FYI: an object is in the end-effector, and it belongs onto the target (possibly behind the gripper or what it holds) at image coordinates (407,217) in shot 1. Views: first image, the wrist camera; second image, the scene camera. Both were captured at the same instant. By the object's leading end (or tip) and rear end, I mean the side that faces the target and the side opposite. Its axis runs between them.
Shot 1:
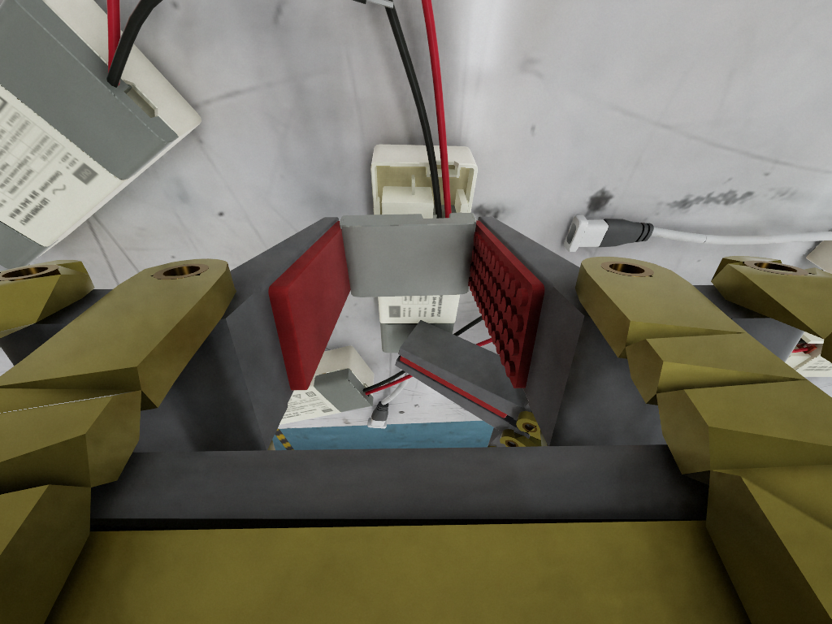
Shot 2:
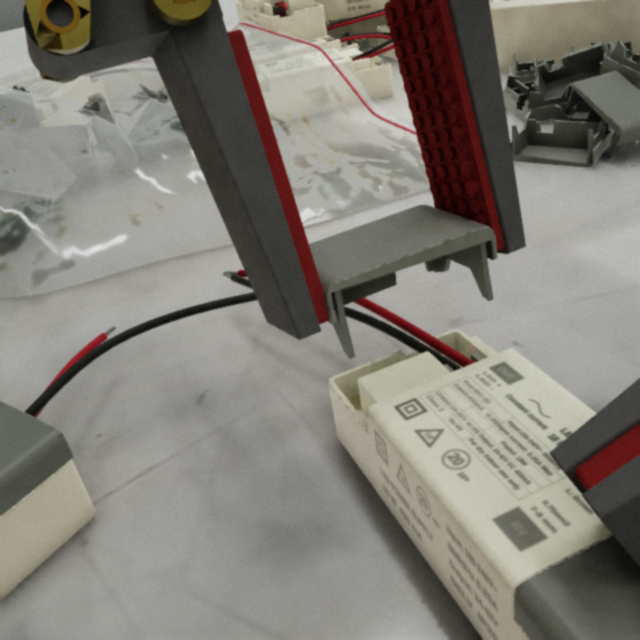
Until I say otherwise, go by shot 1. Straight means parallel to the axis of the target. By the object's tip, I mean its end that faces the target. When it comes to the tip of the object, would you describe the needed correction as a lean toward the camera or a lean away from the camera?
Toward
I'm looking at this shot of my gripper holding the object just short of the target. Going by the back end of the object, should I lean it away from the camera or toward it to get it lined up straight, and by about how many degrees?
Away from the camera, 7.4°
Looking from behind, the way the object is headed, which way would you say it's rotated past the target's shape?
Counterclockwise.
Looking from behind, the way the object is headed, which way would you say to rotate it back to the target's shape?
Clockwise.
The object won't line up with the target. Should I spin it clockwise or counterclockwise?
Spin it 2.2° clockwise.
